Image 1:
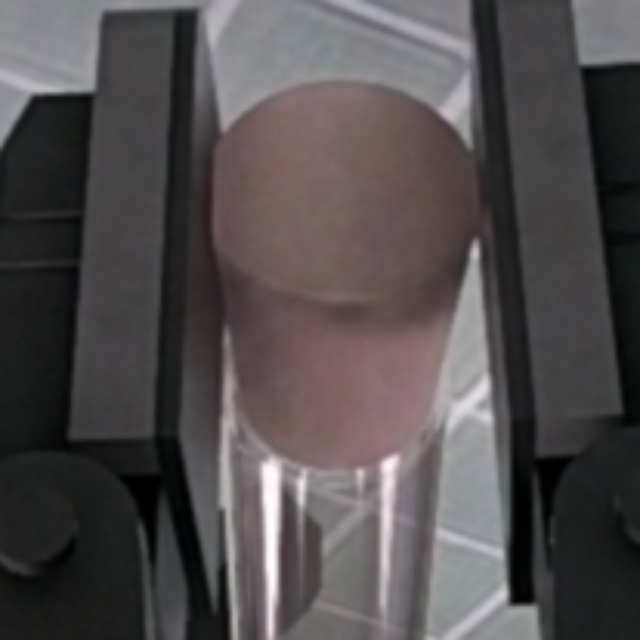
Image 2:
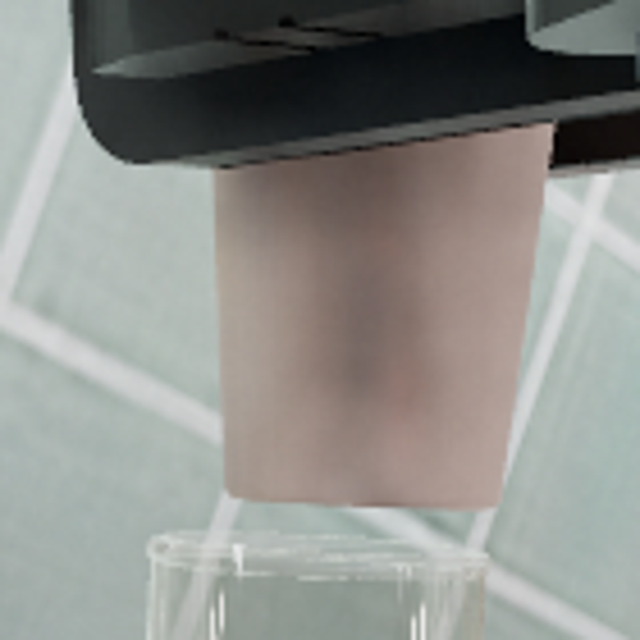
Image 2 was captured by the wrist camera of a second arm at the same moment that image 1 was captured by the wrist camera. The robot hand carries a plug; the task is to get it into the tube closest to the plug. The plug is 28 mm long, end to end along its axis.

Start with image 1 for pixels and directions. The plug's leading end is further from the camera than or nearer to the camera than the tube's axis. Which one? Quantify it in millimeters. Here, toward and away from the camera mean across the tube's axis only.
Nearer, 2.8 mm
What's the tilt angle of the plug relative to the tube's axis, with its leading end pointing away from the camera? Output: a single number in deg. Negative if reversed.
-1
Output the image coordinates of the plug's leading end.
(337, 390)
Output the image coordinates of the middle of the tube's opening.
(334, 376)
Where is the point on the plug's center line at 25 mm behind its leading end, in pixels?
(341, 206)
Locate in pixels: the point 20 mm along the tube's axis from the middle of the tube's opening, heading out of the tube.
(336, 237)
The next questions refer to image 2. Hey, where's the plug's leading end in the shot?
(361, 504)
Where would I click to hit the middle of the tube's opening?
(319, 545)
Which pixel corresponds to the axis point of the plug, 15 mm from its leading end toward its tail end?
(375, 227)
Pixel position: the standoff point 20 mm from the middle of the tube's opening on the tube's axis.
(339, 180)
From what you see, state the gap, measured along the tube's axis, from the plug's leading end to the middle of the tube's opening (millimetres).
2.5 mm
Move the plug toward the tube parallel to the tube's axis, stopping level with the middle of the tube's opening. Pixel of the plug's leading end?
(358, 549)
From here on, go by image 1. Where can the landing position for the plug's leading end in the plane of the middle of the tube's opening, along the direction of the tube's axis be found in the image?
(336, 406)
